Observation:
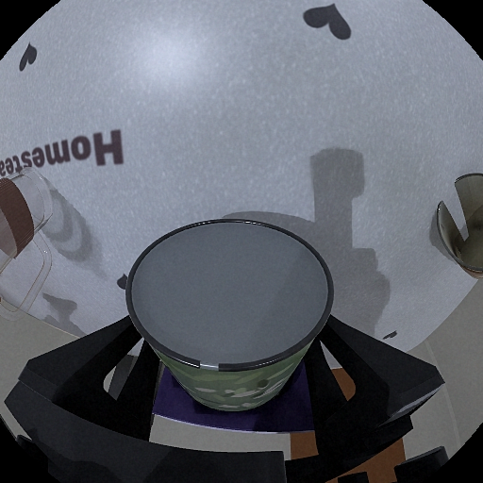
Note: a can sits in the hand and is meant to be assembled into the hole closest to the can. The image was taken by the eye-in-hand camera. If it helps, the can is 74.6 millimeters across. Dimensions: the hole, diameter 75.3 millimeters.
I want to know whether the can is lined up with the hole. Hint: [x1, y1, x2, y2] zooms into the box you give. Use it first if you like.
[100, 210, 350, 460]
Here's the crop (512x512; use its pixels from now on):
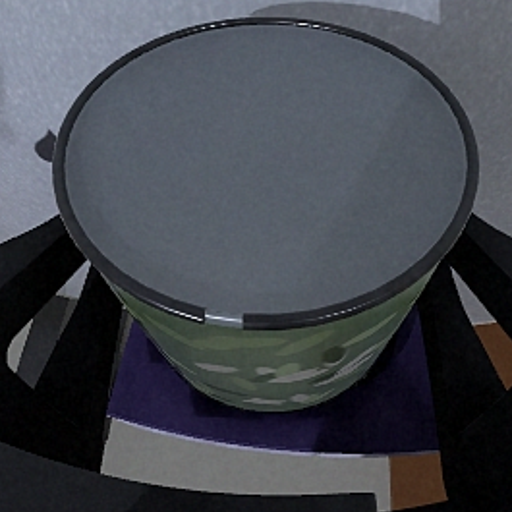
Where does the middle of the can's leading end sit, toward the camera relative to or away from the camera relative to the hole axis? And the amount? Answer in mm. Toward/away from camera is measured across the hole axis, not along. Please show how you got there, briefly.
Leading end at (271, 302), hole at (303, 290)
Gap along the axis ≈ 4.2 mm
Pushed straight in, it lands at (271, 306)
Its miss has a component of 17.3 px toward the camera
Scale that way ≈ 2.76 px/mm
Offset = 17.3 / 2.76 = 6.3 mm
Answer: 6.3 mm toward
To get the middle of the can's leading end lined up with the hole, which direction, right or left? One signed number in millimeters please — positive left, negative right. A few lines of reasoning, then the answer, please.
Leading end at (271, 302), hole at (303, 290)
Gap along the axis ≈ 4.2 mm
Pushed straight in, it lands at (271, 306)
Its miss has a component of 31.6 px left
Scale that way ≈ 3.15 px/mm
Offset = 31.6 / 3.15 = 10.0 mm
Answer: -10.0
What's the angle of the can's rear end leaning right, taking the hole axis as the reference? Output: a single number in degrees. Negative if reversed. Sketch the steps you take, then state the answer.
Leading end at (271, 302)
50 mm back along its center line: (267, 212)
If it were straight, that would be at (266, 214)
The difference has a component of 0.6 px right
At about 4.66 px/mm, that's 0.6 / 4.66 = 0.1 mm
Its rear end leans asin(0.1 / 50) = 0° that way
Answer: 0
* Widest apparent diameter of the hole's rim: 231 px
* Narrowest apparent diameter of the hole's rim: 196 px
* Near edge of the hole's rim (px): (302, 401)
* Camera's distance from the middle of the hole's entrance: 14.4 cm
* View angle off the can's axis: 23 deg
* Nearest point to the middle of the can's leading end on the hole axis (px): (304, 285)
